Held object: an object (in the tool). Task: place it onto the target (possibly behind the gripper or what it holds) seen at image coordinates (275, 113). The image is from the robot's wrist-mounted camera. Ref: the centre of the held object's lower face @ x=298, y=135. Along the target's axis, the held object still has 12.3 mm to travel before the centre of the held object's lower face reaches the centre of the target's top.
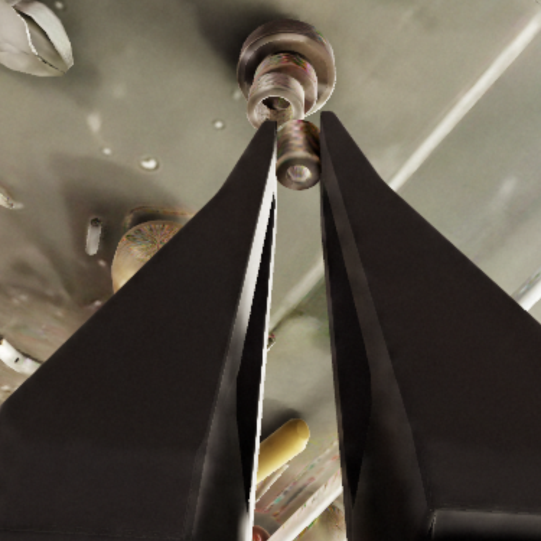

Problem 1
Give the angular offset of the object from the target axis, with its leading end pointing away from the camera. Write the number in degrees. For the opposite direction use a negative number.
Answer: -7
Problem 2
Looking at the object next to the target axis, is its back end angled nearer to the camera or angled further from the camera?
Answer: Further
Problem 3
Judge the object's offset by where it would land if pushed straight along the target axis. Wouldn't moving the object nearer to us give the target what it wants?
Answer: No
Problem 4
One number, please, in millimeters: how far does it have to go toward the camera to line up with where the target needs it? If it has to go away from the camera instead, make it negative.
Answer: -2.4 mm
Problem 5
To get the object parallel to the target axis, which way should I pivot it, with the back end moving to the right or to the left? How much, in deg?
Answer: 1 degree left
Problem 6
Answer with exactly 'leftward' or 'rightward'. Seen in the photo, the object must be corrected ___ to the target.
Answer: leftward
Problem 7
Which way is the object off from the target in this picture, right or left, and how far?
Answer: Right, 6.2 mm
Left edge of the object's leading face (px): x=274, y=134
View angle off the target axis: 34 degrees
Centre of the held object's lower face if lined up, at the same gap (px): x=272, y=141
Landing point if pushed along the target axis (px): x=298, y=107
